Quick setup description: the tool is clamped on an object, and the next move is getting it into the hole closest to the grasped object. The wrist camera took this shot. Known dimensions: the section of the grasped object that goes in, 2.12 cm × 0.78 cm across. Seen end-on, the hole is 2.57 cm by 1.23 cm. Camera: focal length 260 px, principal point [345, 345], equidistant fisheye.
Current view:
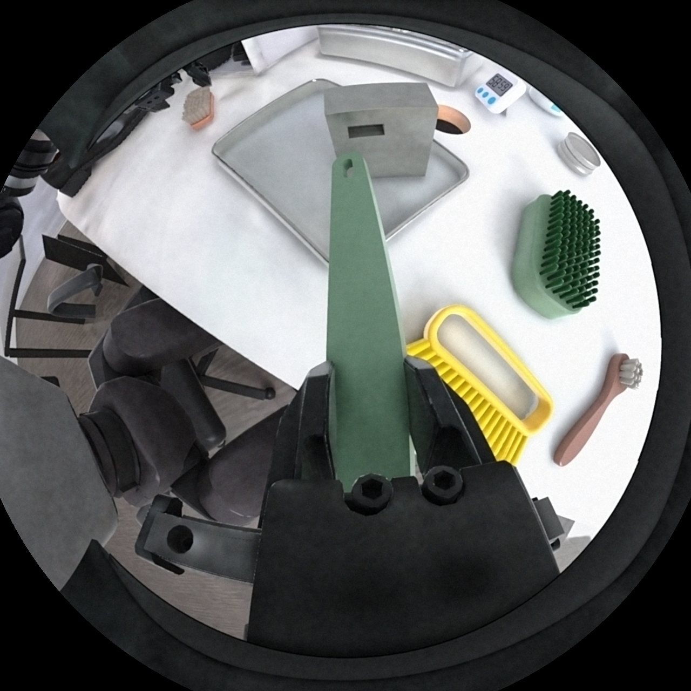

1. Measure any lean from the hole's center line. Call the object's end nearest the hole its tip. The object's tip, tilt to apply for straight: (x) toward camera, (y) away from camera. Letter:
x

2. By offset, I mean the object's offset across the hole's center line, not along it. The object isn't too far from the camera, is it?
Yes, it is.

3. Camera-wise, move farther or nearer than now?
Nearer

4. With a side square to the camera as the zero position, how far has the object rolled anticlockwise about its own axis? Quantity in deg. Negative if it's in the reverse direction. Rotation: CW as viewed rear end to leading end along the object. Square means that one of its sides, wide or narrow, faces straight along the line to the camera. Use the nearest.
19

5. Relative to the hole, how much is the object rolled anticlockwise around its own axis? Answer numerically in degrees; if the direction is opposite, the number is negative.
15

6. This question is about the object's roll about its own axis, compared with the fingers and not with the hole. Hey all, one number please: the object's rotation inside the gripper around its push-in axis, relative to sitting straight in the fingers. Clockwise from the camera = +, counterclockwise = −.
-23°

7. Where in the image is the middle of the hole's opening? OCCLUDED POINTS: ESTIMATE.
[366, 130]

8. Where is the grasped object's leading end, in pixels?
[348, 157]

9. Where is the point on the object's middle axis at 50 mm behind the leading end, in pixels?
[353, 205]

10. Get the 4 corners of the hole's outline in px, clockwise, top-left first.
[346, 126], [384, 123], [384, 135], [348, 138]

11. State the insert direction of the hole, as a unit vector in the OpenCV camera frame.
[-0.06, -1.00, 0.04]

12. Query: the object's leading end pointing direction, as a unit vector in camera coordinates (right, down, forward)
[-0.05, -0.96, 0.26]

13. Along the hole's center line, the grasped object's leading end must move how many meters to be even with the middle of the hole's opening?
0.0219 m

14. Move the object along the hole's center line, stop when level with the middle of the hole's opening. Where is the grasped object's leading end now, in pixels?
[346, 136]

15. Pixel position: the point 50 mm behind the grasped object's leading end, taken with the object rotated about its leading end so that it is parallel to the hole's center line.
[353, 217]
